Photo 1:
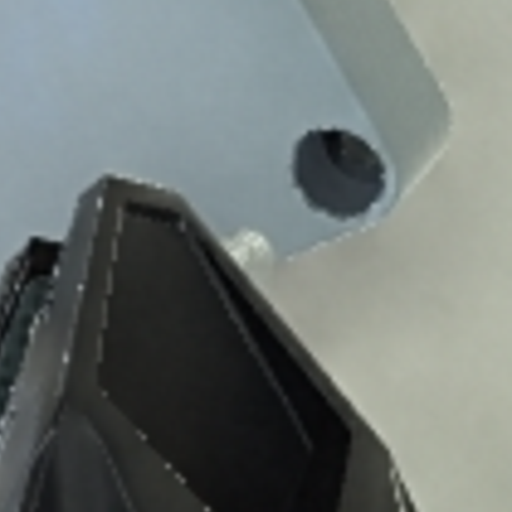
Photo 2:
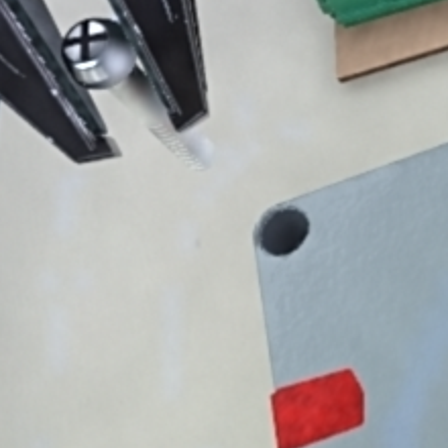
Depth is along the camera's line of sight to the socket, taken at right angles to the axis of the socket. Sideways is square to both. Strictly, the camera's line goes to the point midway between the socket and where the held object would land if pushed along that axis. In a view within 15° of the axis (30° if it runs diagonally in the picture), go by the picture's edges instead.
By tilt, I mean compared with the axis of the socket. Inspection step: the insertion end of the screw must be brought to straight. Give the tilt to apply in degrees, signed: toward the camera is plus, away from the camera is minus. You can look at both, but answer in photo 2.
9.2°

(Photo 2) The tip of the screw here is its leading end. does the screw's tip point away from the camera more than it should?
yes

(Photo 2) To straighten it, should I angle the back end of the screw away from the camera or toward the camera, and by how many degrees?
Away from the camera, 9.2 degrees
